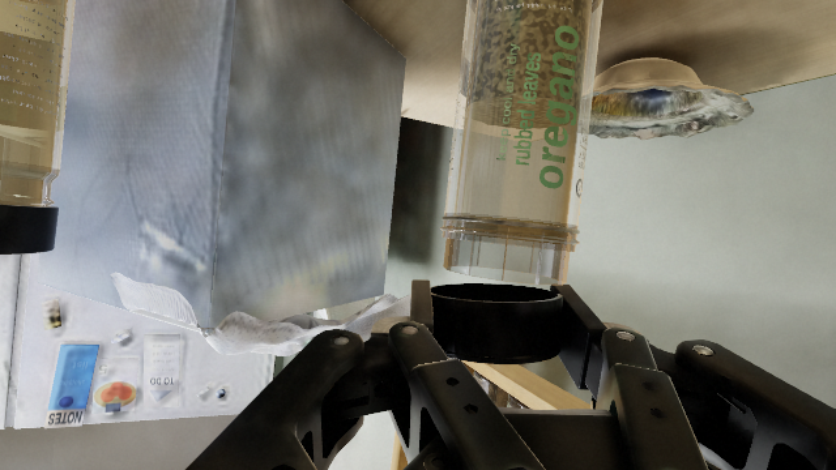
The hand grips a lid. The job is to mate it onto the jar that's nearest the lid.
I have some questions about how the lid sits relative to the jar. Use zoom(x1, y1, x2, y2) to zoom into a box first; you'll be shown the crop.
zoom(380, 160, 640, 420)
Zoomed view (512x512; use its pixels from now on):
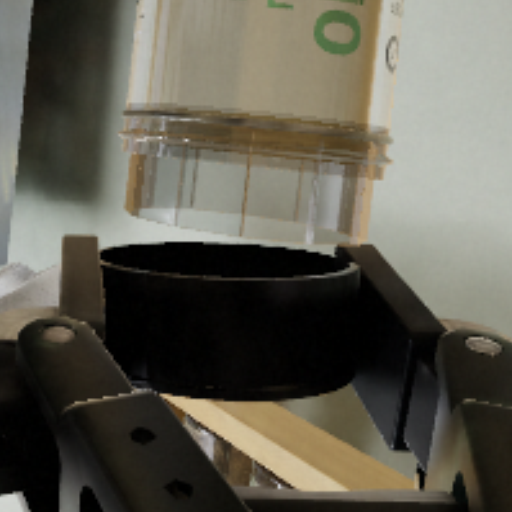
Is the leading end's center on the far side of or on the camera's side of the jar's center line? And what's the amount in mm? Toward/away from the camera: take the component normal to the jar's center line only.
Hard to tell from this view: probably between 11 mm to the camera's side and 10 mm to the far side. I'd look again from closer, or from another side.
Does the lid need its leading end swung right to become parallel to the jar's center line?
Yes
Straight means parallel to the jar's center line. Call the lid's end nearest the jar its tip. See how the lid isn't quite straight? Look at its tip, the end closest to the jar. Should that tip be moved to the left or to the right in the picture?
Right
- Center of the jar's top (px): (242, 224)
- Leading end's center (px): (219, 257)
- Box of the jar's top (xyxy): [125, 208, 366, 245]
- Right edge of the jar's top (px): (366, 240)
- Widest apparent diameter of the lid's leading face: 272 px
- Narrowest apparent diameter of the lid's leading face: 37 px
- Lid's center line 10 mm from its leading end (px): (219, 310)
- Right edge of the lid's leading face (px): (358, 263)
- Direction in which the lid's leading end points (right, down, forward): [0.01, -1.00, -0.01]
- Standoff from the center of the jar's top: 7 mm
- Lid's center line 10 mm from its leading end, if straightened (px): (214, 310)
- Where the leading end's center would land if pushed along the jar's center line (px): (224, 221)
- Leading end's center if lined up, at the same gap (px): (237, 262)
